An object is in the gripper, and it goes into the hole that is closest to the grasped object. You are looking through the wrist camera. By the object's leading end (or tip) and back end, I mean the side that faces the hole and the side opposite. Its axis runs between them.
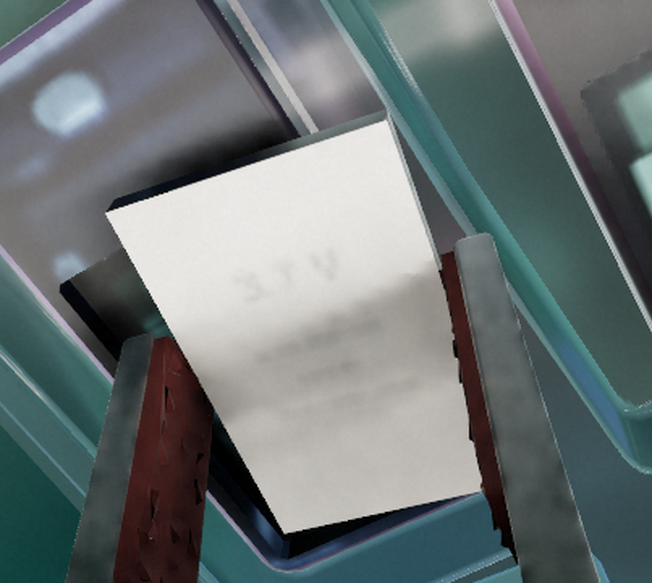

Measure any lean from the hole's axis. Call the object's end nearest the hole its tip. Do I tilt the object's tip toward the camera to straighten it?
No.
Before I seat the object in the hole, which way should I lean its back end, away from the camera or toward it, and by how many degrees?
Toward the camera, by 5 degrees.
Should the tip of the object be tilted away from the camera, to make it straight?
Yes
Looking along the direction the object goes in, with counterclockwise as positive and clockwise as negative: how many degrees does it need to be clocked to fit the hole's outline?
12°
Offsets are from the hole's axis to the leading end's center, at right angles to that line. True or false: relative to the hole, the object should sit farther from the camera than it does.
True
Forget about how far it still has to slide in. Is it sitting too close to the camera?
Yes
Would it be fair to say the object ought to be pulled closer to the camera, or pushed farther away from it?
pushed
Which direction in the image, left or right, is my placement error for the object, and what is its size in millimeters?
Right, 7 mm
